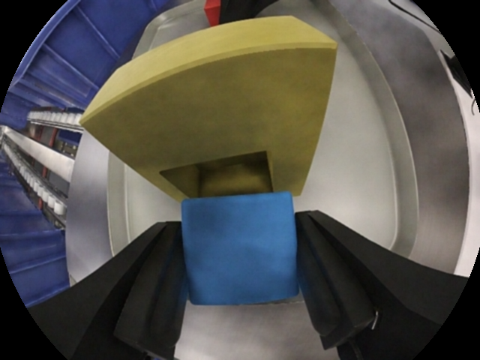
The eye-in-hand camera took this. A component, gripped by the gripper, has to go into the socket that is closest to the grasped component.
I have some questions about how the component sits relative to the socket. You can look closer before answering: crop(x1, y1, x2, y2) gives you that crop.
crop(90, 90, 310, 310)
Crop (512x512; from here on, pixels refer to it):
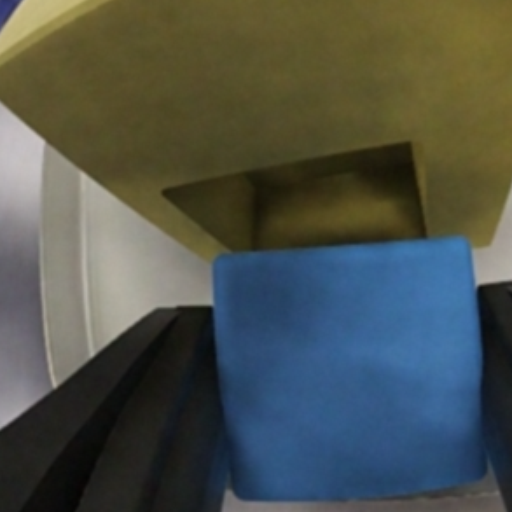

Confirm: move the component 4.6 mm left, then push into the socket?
No. Tilt the component's tail end 13° towards the camera, pivoting on its leading end. Twist it 11° counterclockwise, as seen from its tail end. Then make that move, and slide it straight in.
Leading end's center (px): (341, 259)
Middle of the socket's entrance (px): (313, 222)
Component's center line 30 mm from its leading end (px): (354, 423)
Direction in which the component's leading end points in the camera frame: [-0.08, -0.97, 0.24]
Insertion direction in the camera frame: [-0.08, -0.89, 0.45]
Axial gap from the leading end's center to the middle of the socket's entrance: 7.6 mm
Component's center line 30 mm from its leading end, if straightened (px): (355, 430)
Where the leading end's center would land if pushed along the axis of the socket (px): (338, 221)
